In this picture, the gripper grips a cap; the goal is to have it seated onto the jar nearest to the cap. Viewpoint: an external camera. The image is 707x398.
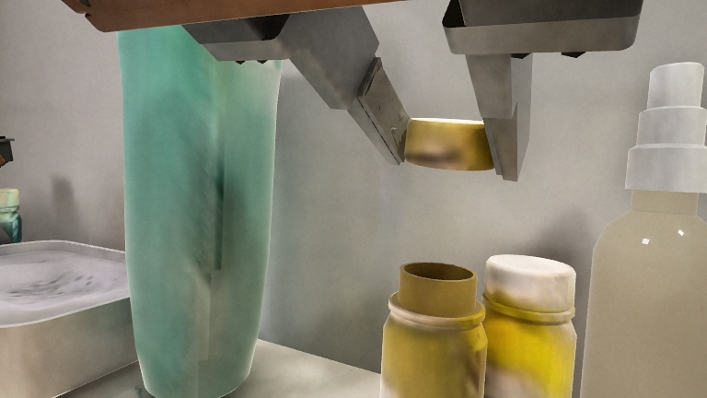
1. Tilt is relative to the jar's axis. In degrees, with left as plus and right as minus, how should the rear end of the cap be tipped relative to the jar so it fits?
+2°

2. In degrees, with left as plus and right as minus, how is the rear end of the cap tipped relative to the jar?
-2°
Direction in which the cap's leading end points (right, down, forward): [-0.04, 0.97, 0.25]

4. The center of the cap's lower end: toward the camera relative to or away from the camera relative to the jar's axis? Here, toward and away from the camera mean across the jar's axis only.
Away

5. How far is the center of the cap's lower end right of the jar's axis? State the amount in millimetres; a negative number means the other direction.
1.7
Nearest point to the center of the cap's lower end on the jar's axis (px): (444, 162)
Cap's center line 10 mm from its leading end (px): (452, 133)
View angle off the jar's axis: 76 deg
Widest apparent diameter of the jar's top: 79 px
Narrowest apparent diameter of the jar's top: 18 px
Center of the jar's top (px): (437, 270)
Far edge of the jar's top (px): (438, 262)

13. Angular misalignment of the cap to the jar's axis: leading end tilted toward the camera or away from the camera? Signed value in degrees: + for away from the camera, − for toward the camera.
10

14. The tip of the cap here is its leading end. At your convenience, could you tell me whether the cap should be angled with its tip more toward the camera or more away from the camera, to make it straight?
Toward
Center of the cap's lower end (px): (449, 162)
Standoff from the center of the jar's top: 37.2 mm
